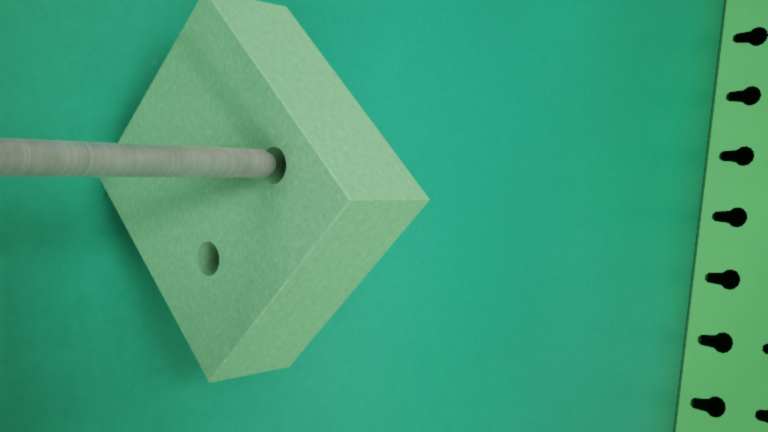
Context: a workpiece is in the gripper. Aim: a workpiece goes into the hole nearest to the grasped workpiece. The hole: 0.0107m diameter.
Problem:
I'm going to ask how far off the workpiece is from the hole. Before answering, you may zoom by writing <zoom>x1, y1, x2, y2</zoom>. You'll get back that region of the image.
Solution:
<zoom>210, 80, 350, 220</zoom>
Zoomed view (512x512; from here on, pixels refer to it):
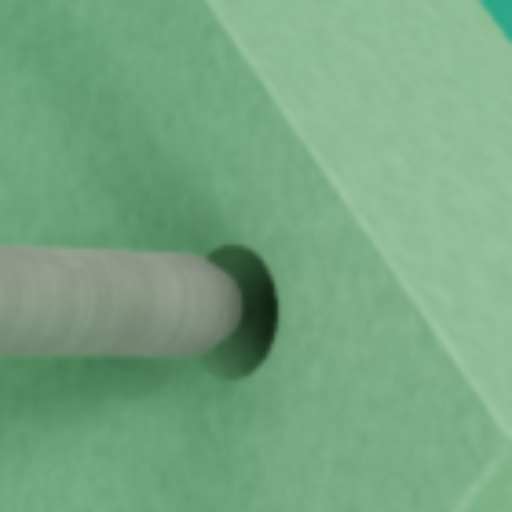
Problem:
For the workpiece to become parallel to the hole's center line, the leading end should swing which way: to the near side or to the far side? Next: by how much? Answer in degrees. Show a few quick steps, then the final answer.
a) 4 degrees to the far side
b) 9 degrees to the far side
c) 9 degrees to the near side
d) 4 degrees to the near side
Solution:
Leading end at (215, 305)
20 mm back along its center line: (43, 301)
If it were straight, that would be at (12, 299)
The difference has a component of 27.9 px to the near side
At about 8.67 px/mm, that's 27.9 / 8.67 = 3.2 mm
Its tail end leans asin(3.2 / 20) = 9° that way, so its leading end points to the far side
So: c
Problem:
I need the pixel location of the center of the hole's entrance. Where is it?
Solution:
(231, 312)
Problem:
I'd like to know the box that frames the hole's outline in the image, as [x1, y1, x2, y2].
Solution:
[186, 244, 278, 380]
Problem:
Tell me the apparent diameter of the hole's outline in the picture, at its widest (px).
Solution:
136 px
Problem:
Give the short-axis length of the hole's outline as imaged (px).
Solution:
92 px
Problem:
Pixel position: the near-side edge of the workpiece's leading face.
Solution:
(248, 306)
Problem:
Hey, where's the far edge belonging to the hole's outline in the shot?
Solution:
(186, 310)
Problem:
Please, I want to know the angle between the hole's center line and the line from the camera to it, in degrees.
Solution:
48 degrees
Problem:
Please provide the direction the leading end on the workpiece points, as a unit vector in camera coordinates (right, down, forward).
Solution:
[0.52, -0.03, 0.85]
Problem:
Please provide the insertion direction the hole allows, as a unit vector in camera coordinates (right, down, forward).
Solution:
[0.65, -0.02, 0.76]
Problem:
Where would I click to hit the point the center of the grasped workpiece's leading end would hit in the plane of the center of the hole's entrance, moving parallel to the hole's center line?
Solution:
(237, 306)
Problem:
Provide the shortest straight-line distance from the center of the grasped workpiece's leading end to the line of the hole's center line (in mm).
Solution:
0.8 mm
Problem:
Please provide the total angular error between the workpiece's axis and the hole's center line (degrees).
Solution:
9 degrees
